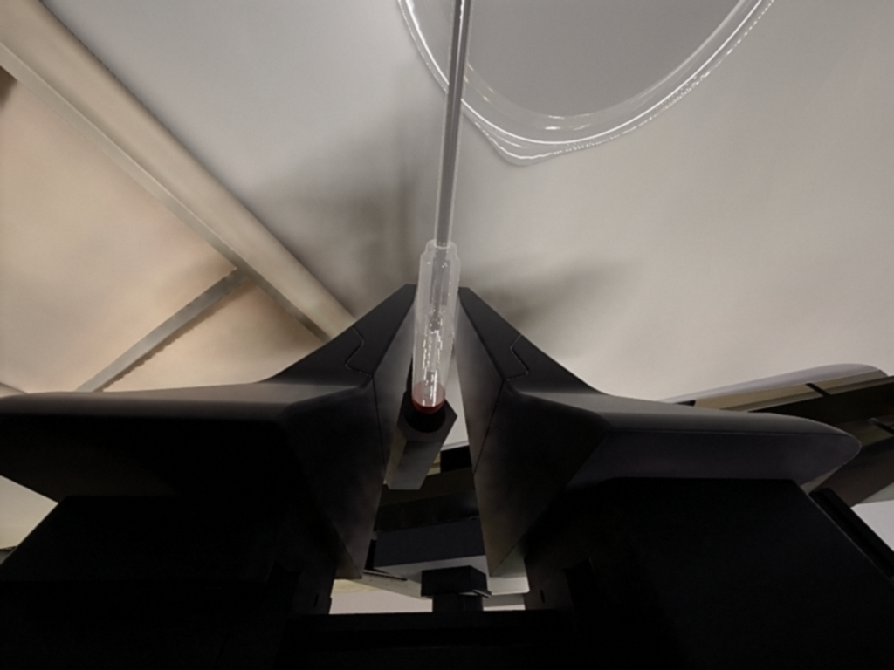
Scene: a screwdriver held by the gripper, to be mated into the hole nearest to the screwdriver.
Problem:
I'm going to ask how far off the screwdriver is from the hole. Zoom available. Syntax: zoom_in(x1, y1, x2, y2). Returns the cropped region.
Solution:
zoom_in(340, 320, 480, 460)
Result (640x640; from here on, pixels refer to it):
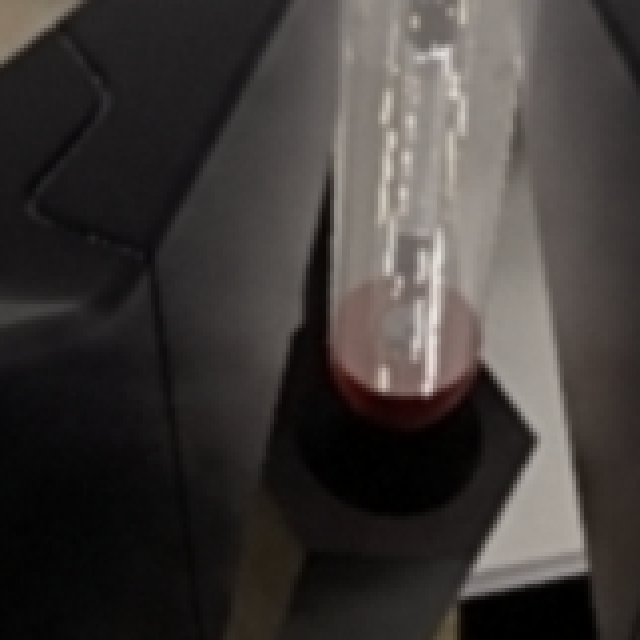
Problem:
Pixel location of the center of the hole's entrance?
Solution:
[389, 425]
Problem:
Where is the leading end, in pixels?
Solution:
[401, 383]
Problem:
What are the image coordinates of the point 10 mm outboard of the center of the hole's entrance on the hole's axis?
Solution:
[411, 369]
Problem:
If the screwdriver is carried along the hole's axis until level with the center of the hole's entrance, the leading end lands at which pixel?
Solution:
[395, 398]
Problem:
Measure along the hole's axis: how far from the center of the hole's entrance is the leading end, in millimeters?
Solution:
2.7 mm
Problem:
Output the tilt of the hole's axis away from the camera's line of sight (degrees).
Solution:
34.9
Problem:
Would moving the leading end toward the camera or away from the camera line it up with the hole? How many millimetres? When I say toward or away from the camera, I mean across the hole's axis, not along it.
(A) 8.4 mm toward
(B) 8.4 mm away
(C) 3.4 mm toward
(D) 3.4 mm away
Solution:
C
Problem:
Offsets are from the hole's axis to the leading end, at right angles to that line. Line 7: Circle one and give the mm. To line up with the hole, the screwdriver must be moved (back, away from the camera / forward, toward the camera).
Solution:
Forward, toward the camera, 3.4 mm
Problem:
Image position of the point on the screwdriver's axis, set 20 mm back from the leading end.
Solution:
[412, 256]
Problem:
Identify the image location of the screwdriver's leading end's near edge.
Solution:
[382, 433]
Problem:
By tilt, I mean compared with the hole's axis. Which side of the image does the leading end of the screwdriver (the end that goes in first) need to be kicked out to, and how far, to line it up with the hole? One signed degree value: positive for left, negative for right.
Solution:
9.6°
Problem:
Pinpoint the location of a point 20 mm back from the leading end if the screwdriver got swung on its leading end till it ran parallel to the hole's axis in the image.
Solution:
[449, 260]
